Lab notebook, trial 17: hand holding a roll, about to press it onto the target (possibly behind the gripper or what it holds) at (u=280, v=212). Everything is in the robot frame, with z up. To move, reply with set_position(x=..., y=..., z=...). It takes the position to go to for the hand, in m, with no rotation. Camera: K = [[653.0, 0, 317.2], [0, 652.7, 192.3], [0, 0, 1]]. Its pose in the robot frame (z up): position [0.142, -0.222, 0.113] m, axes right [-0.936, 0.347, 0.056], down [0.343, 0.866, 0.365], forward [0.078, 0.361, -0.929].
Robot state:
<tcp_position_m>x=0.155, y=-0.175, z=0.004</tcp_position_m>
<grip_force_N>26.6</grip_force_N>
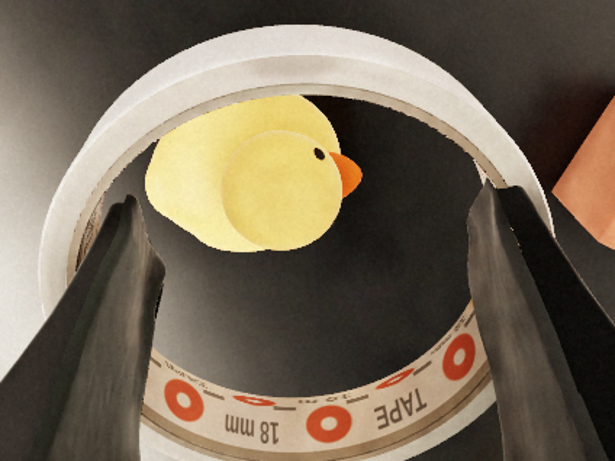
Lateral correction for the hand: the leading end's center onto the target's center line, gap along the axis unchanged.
set_position(x=0.158, y=-0.178, z=0.004)
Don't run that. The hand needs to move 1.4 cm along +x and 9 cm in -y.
set_position(x=0.169, y=-0.265, z=0.004)
